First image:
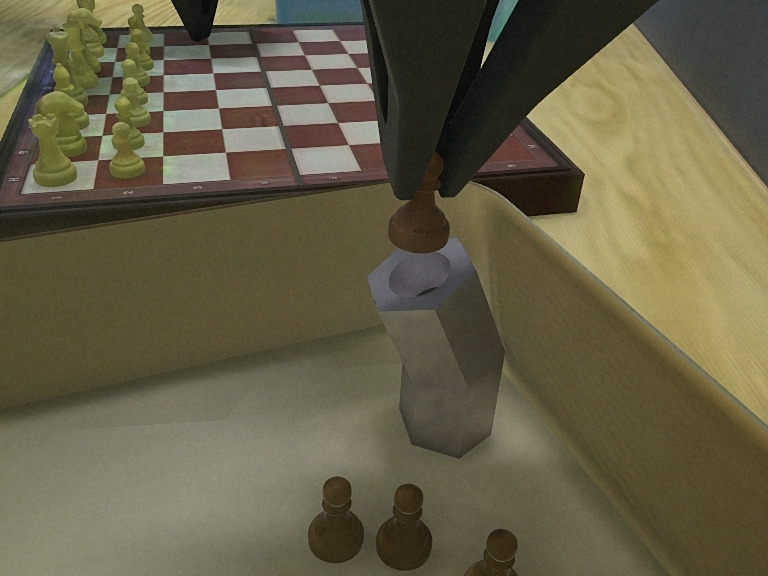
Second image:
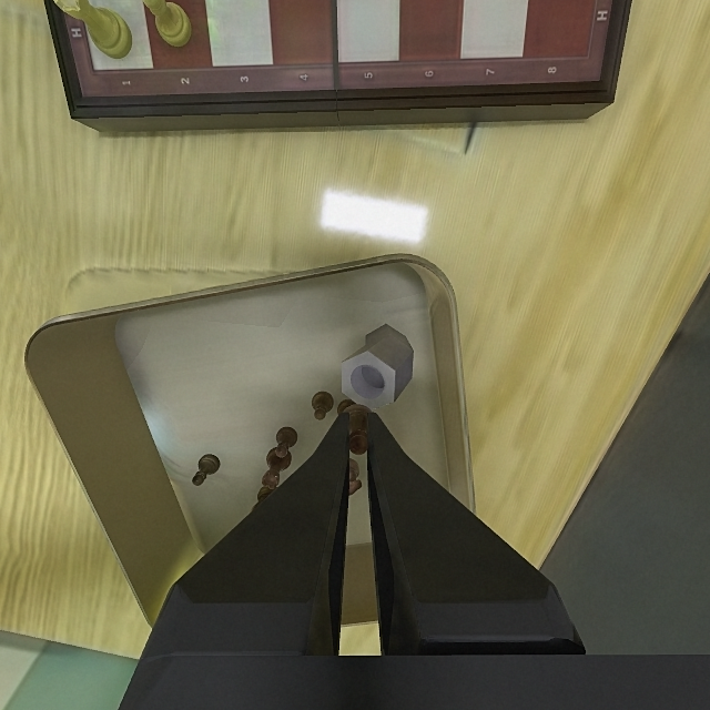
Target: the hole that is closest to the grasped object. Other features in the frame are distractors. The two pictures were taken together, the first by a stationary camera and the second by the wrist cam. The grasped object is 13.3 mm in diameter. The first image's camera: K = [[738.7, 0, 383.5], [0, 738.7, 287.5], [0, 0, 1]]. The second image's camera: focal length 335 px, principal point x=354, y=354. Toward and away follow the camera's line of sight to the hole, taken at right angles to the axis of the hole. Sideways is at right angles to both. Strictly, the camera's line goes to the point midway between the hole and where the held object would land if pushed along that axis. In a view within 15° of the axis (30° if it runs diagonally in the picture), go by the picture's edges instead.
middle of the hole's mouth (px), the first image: x=419, y=273
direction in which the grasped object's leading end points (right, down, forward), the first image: [-0.06, 0.80, 0.60]
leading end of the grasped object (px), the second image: x=357, y=418
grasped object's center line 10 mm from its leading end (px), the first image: x=422, y=196
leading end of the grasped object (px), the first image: x=418, y=237
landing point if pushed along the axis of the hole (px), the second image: x=372, y=401
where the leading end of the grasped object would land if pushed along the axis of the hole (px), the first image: x=439, y=290
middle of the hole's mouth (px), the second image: x=367, y=382
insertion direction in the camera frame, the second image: [0.40, -0.29, 0.87]
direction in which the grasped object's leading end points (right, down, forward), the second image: [0.01, -0.33, 0.94]
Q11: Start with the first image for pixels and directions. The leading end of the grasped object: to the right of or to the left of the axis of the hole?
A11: right
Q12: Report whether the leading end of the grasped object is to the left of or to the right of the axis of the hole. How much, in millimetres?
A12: 2.9 mm right
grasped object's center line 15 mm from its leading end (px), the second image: x=357, y=440
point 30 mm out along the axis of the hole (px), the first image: x=376, y=172
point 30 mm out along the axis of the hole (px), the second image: x=335, y=413
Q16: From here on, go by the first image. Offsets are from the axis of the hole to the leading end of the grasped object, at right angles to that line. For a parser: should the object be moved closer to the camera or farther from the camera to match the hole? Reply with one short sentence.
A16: It should be moved farther from the camera.
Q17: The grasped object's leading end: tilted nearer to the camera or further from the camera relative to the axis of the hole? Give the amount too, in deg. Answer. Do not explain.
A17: 0°
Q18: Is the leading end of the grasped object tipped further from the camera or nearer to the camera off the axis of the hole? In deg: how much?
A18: 0°
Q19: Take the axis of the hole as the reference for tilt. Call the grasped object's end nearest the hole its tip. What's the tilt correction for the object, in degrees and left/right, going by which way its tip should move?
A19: 23° right
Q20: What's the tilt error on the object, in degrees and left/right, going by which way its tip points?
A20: 23° left
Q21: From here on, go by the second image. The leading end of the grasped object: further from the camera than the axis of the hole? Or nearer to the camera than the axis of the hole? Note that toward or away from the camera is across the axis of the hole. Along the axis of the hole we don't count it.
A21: further
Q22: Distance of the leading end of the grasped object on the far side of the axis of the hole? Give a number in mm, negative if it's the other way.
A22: 5.1
